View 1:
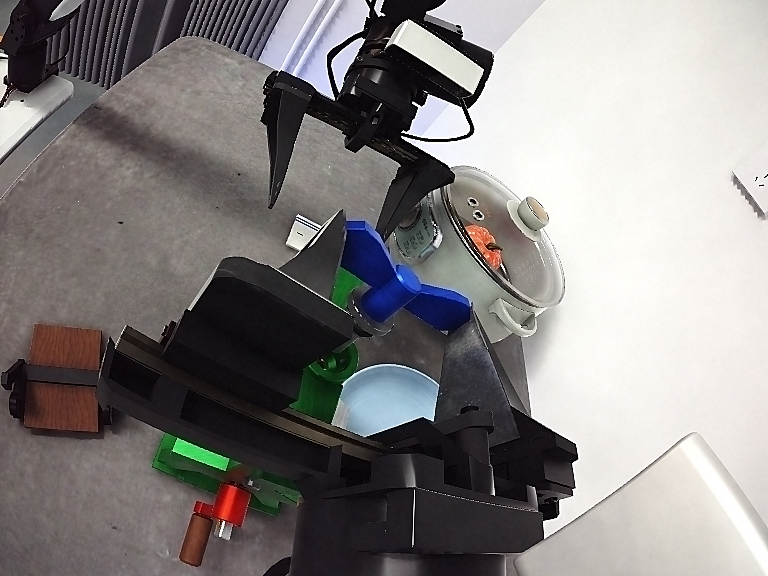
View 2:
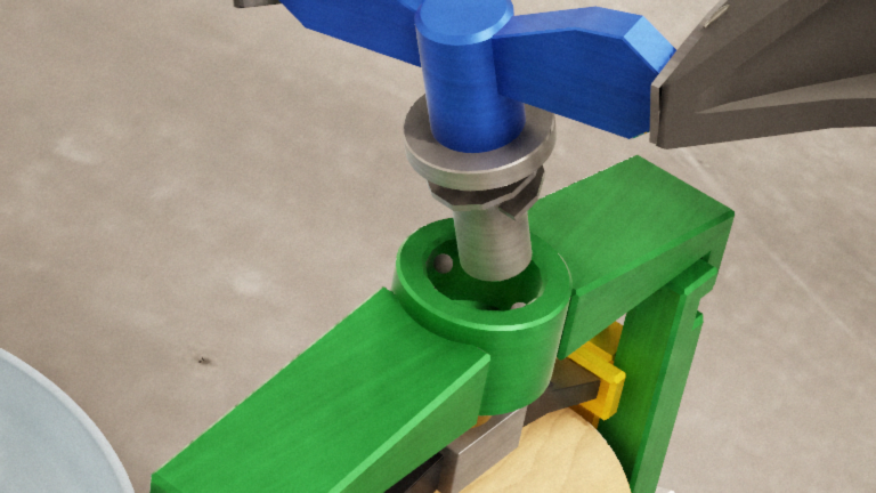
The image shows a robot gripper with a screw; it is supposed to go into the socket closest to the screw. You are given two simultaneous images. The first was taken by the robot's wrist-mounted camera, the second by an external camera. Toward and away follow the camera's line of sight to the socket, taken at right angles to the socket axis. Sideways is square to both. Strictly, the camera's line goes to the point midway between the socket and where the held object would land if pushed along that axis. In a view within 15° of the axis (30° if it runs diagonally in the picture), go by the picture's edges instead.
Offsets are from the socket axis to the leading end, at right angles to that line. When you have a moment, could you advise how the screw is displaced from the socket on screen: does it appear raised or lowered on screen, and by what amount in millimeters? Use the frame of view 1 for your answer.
Raised, 3.2 mm
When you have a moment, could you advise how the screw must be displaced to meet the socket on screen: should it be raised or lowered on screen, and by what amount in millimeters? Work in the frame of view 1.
Lowered, 3.2 mm
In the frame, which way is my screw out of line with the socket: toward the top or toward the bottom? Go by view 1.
top
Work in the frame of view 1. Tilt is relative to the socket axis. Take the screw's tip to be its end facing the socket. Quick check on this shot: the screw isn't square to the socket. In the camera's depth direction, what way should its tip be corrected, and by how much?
Away from the camera, 16°
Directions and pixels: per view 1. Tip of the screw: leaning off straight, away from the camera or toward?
Toward
